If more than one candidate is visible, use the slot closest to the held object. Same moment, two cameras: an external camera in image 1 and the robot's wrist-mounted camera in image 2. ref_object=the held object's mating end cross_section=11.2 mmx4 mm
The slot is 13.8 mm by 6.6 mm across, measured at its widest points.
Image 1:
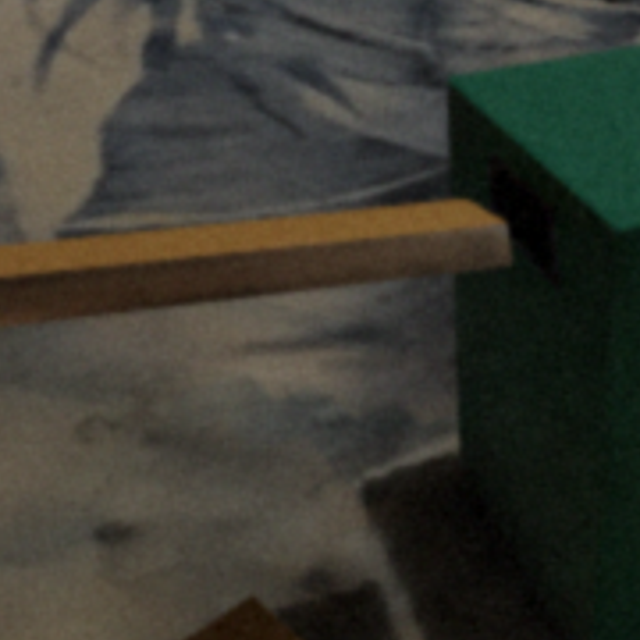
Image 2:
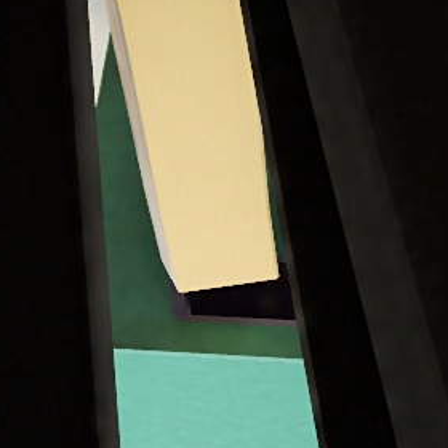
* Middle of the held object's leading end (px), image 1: (489, 230)
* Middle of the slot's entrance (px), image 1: (523, 217)
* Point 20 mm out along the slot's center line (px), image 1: (330, 259)
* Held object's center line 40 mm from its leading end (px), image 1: (47, 280)
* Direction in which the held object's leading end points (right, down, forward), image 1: [0.92, -0.13, 0.36]
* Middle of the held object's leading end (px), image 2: (219, 269)
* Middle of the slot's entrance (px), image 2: (241, 288)
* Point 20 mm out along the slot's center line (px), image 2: (224, 178)
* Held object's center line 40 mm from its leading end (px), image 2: (174, 42)
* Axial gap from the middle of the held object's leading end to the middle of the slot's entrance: 0.004 m
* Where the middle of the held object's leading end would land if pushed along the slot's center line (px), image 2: (224, 291)
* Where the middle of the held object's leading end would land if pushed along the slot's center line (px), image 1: (530, 220)

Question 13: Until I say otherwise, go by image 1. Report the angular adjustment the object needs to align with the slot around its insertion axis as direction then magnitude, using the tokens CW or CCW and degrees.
CW 12

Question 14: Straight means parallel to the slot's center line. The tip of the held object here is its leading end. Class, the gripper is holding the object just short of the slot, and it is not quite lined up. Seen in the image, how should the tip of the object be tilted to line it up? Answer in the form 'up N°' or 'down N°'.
up 5°

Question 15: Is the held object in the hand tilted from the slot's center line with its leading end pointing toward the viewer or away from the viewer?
Away

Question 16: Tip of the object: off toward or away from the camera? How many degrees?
Away, 2°

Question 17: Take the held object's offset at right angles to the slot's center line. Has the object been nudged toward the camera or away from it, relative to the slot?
Toward it

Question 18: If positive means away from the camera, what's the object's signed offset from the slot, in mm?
-2 mm
